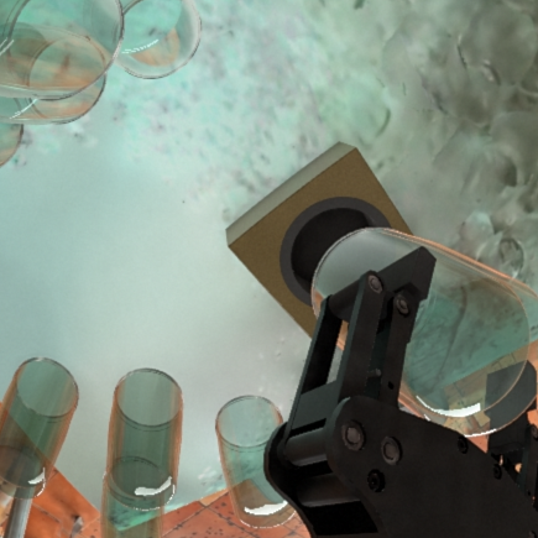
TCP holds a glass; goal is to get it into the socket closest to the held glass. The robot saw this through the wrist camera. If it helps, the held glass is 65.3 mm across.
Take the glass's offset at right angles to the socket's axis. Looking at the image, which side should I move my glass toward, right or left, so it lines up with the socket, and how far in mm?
Right, 8.5 mm
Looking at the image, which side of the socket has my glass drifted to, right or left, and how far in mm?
Left, 8.5 mm
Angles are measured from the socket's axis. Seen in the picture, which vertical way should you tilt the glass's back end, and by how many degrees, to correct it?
Down, 11.3°
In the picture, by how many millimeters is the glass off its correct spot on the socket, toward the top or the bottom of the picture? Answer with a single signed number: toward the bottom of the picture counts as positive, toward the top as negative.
-15.8 mm
